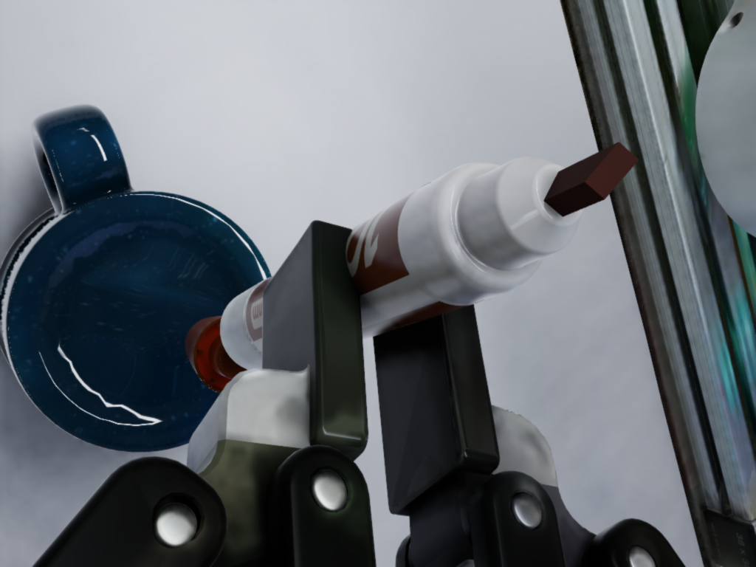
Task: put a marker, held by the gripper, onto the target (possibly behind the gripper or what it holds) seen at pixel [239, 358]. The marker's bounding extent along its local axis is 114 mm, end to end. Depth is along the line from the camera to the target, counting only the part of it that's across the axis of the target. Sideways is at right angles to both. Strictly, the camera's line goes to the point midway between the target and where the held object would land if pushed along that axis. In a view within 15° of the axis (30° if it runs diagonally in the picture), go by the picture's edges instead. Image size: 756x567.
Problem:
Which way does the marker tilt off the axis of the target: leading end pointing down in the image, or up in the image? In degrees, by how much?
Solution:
Down, 14°

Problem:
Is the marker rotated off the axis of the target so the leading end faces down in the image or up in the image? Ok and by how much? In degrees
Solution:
Down, 14°

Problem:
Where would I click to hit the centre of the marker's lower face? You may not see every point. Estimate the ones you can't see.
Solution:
x=259, y=330

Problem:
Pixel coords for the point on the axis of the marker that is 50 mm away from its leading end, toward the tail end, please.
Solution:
x=357, y=286

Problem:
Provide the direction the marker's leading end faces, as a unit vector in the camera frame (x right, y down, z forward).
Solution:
[-0.45, 0.20, 0.87]

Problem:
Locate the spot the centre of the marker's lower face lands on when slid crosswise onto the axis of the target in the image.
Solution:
x=252, y=364

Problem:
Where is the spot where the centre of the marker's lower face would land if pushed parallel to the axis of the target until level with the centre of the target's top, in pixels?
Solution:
x=246, y=326
